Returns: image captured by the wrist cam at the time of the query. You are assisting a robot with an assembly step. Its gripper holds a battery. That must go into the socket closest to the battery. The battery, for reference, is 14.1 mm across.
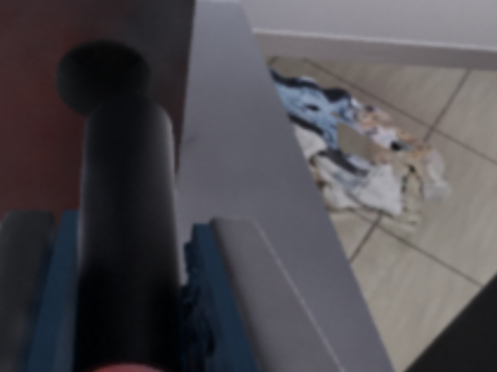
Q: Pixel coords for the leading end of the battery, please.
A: (128, 122)

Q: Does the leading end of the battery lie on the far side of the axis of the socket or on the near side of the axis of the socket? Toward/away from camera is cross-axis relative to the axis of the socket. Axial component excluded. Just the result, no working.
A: far side

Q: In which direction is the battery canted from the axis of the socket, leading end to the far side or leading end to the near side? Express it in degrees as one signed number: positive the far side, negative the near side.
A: 1.6

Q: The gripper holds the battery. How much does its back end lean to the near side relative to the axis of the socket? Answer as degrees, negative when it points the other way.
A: 1.6

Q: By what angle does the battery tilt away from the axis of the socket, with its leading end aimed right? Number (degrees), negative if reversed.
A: -0.8

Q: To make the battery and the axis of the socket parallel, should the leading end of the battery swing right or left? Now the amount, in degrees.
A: right, 0.8°

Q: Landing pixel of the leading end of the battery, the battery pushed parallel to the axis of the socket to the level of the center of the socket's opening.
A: (128, 94)

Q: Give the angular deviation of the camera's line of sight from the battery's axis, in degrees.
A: 38.8°

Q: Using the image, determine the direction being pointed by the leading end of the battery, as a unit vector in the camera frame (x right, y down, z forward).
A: [0.00, -0.76, 0.65]

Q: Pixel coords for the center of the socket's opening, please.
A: (103, 82)

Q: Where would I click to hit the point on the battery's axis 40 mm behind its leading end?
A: (127, 319)
